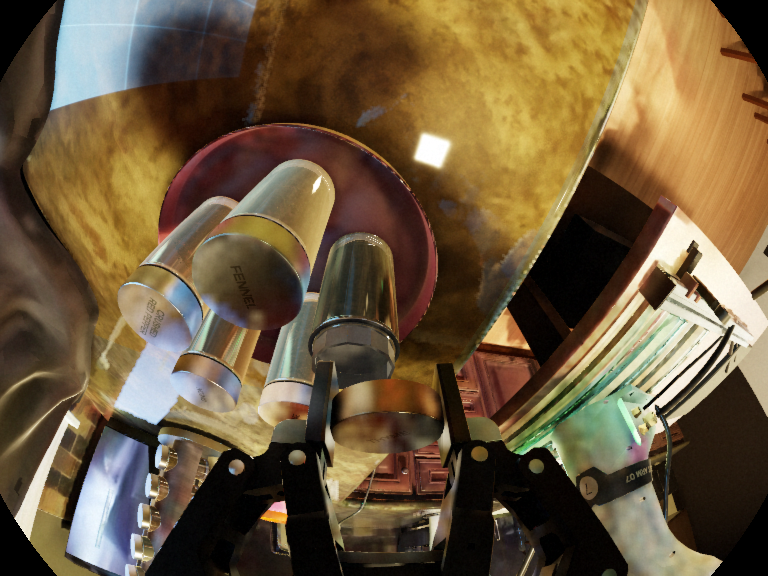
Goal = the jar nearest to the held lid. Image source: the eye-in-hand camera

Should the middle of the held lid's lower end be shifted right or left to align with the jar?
left

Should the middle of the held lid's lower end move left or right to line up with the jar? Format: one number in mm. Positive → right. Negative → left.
-14.5

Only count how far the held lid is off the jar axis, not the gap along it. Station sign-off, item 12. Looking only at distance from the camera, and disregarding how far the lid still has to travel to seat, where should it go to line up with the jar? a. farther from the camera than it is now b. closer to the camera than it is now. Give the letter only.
a

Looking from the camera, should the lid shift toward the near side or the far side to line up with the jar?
Far side

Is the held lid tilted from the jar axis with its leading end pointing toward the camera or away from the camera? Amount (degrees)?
toward, 2°

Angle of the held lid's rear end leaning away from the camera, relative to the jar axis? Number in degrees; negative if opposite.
2
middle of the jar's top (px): (352, 369)
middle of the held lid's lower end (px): (386, 407)
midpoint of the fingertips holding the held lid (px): (385, 375)
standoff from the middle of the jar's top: 20.7 mm
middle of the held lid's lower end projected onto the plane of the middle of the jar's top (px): (385, 366)
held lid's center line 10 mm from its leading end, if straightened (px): (387, 429)
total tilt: 2°
